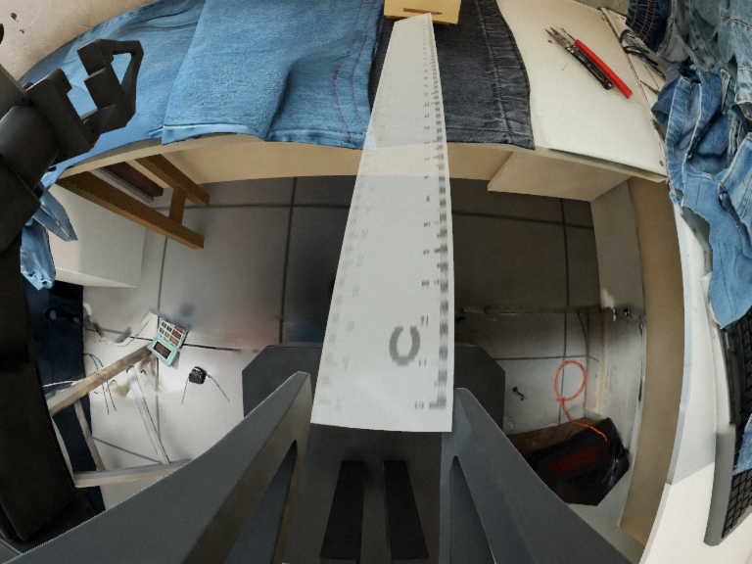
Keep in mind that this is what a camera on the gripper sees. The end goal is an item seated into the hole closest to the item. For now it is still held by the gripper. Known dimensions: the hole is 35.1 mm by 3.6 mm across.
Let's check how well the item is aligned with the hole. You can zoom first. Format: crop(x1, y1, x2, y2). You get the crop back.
crop(350, 0, 470, 120)
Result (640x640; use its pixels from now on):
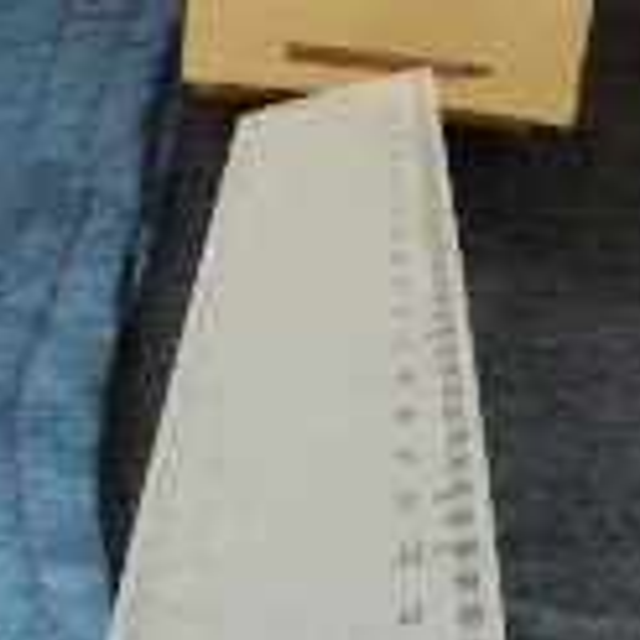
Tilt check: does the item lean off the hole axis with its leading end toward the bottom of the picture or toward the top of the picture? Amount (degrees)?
up, 5°
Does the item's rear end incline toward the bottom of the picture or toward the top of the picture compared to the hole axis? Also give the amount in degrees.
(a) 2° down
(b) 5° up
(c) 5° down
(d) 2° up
c
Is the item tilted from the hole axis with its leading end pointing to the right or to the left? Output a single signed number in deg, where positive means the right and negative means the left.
2
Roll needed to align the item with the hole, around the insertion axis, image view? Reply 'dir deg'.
cw 24
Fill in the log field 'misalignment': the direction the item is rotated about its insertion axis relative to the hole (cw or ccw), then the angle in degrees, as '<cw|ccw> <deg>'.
ccw 24
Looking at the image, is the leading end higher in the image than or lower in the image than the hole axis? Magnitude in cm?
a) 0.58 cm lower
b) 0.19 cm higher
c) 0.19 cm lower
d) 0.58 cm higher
a
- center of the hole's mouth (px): (388, 62)
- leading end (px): (336, 94)
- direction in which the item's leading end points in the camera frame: [0.10, -0.86, 0.51]
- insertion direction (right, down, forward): [0.07, -0.81, 0.59]
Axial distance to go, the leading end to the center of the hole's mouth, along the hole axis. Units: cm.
Can't tell exactly from nearly end-on: roughly 0.00 to 2.70 cm. A look from the side would settle it.
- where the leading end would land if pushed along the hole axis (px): (335, 89)
